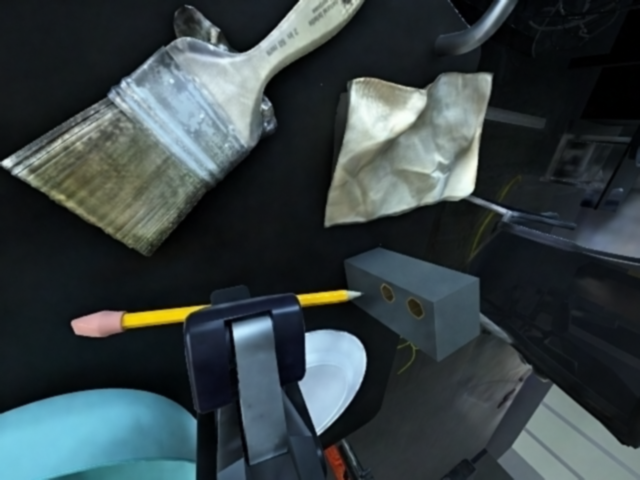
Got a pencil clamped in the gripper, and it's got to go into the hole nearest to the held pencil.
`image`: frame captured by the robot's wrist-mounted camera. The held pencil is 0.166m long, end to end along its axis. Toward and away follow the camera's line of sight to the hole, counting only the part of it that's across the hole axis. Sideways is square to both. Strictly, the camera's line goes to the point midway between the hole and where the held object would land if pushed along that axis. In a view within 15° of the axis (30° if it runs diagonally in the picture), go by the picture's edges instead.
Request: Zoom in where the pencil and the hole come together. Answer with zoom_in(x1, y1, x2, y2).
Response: zoom_in(320, 230, 420, 330)
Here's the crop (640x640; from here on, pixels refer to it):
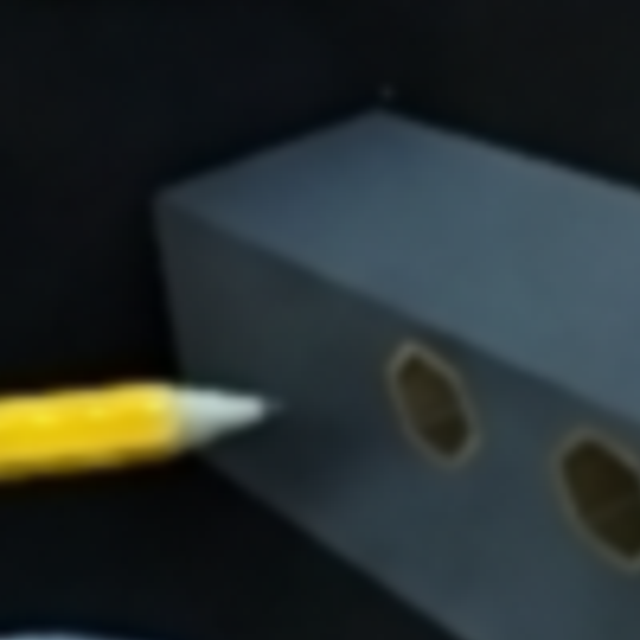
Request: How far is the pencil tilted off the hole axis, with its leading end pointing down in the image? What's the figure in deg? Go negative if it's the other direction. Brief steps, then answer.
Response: Leading end at (282,406)
20 mm back along its center line: (108,426)
If it were straight, that would be at (126,476)
The difference has a component of 52.8 px up in the image
At about 9.81 px/mm, that's 52.8 / 9.81 = 5.4 mm
Its back end leans asin(5.4 / 20) = 16° that way, so its leading end points down in the image
Final answer: 16
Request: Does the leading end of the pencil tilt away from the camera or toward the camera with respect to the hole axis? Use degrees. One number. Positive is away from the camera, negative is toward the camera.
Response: -2
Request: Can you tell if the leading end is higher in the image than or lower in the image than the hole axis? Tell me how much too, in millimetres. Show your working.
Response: Leading end at (282,406), hole at (431,405)
Gap along the axis ≈ 17.8 mm
Pushed straight in, it lands at (409,349)
Its miss has a component of 60.1 px up in the image
Scale that way ≈ 9.2 px/mm
Offset = 60.1 / 9.2 = 6.5 mm
Final answer: Higher, 6.5 mm
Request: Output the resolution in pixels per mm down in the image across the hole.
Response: 9.3
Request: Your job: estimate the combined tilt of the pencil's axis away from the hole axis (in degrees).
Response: 16°
